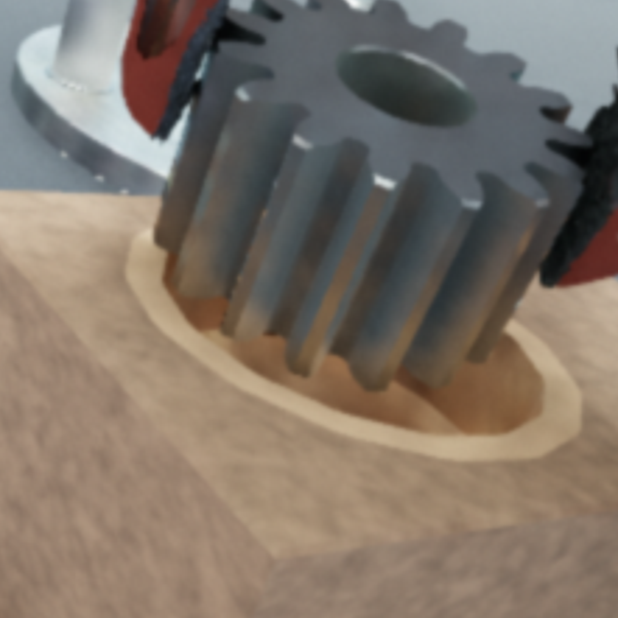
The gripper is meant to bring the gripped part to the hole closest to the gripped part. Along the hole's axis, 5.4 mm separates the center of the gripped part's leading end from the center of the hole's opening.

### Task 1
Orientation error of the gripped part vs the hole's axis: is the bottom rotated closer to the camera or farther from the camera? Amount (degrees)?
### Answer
Farther, 12 degrees
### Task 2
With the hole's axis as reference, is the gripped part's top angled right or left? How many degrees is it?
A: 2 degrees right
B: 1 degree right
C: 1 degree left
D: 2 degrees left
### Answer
A
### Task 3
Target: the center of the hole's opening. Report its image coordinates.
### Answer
[353, 322]
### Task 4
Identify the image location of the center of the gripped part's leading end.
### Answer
[325, 270]
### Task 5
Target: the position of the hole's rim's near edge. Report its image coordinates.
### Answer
[324, 406]
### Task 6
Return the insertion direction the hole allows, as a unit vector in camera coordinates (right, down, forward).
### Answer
[-0.27, 0.85, 0.45]
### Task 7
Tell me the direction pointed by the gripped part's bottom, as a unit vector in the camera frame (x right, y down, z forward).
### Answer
[-0.24, 0.74, 0.63]
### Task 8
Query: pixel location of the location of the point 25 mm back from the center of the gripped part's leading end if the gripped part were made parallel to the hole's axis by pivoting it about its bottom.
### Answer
[402, 69]
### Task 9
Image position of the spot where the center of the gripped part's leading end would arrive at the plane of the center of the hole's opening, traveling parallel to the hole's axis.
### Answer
[310, 309]
